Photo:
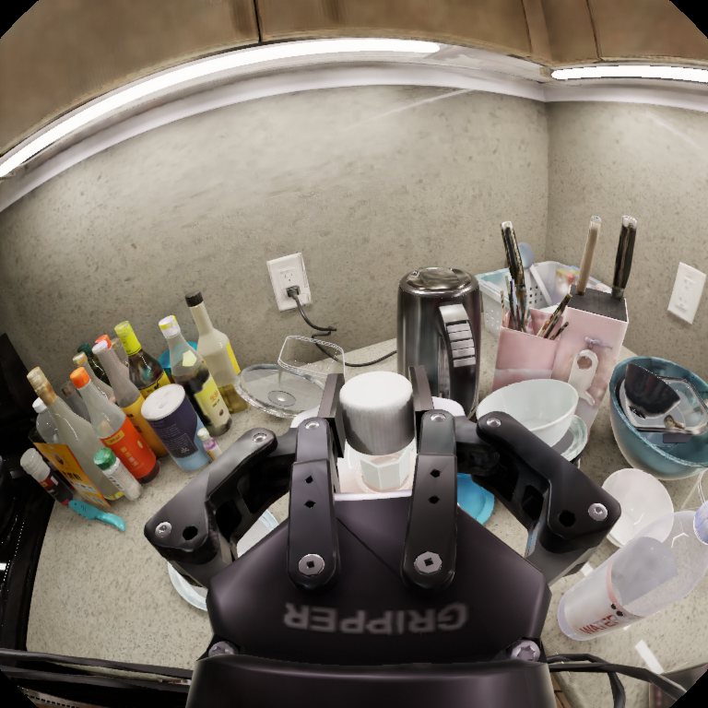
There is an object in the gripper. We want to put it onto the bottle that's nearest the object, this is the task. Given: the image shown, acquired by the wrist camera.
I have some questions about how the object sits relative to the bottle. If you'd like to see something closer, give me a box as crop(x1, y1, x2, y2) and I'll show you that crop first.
crop(290, 380, 430, 520)
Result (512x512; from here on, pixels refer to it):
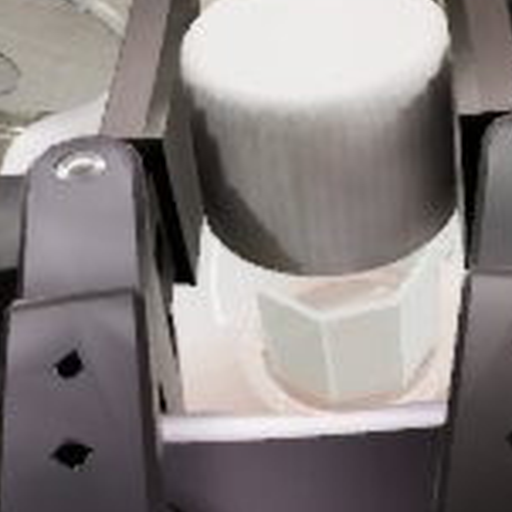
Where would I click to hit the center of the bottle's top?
[339, 241]
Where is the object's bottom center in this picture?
[331, 192]
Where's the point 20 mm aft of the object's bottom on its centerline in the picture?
[317, 58]
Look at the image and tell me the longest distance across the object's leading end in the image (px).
259 px
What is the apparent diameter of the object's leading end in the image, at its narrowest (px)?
160 px
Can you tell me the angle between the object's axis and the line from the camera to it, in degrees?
51°
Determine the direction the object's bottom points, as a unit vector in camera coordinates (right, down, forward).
[0.13, 0.90, 0.42]
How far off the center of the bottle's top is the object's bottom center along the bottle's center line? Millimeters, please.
15 mm
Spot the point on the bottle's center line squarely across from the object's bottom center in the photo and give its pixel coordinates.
[330, 164]
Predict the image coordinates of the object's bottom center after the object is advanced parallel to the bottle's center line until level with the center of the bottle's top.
[341, 268]
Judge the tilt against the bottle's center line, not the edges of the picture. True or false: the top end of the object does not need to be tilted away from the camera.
True
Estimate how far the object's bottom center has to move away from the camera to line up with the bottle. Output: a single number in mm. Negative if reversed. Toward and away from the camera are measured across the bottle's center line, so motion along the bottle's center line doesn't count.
5
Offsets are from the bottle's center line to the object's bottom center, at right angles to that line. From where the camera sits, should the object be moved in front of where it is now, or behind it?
behind
